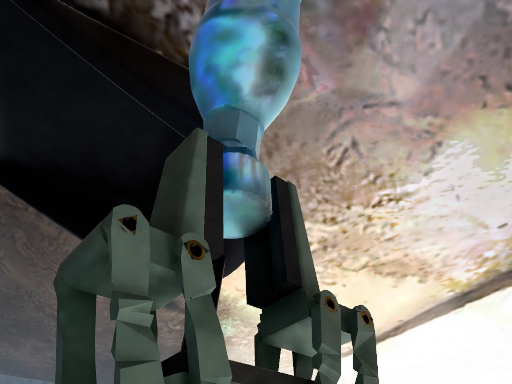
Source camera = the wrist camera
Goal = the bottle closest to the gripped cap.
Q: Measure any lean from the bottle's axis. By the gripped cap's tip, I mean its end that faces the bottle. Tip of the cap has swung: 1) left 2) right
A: 1
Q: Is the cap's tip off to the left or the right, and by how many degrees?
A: The left, 7°
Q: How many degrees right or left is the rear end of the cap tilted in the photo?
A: 7° right.
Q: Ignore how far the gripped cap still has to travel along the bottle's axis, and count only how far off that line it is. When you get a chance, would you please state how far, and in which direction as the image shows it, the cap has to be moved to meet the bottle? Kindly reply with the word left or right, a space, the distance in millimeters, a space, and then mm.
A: left 2.7 mm
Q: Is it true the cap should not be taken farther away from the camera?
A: No
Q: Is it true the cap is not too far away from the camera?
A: Yes
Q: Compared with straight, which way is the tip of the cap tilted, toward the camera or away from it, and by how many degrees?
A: Away from the camera, 7°
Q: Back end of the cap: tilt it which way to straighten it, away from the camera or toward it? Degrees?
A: Away from the camera, 7°
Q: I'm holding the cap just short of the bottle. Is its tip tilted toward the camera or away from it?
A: Away from the camera.
